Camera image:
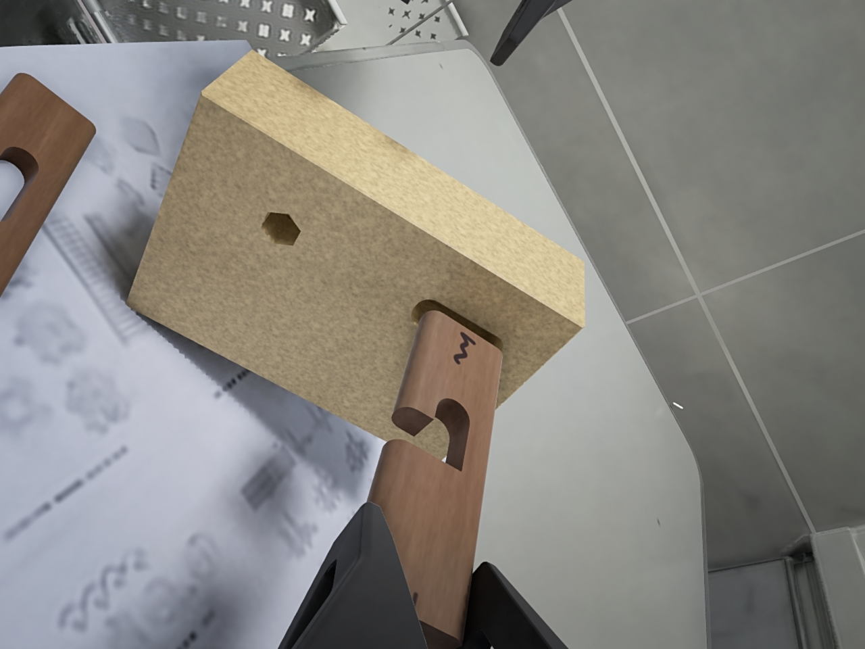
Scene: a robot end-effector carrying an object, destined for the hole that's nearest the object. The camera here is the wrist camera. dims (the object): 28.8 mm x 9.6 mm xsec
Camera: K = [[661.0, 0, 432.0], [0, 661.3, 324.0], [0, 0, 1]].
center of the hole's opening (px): (457, 331)
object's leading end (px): (461, 339)
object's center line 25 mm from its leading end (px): (448, 398)
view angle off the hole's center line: 40 degrees
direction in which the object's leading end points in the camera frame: [0.17, -0.64, 0.75]
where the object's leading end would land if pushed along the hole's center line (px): (464, 325)

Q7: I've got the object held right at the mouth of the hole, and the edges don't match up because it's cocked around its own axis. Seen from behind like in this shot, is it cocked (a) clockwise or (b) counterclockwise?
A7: a

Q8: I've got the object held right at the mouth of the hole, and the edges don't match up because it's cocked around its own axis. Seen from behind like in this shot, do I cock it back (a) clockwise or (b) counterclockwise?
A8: b

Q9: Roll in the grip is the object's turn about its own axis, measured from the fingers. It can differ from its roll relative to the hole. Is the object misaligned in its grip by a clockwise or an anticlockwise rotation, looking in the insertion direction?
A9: Clockwise

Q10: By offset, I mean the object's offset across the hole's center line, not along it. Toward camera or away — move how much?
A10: 3.0 mm away from the camera.

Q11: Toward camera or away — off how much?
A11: 3.0 mm toward the camera.

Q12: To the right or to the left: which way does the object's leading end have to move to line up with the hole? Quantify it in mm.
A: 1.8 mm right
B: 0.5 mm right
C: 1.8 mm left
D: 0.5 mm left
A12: C

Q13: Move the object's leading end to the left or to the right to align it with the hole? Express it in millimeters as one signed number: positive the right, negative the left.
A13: -1.8

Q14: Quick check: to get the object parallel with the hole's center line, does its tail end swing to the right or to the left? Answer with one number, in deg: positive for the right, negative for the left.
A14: 0

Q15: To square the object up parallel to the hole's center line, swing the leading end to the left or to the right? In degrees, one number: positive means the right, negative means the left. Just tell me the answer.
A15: 0

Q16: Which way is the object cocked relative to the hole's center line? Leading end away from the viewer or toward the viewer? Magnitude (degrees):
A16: 1 degree toward
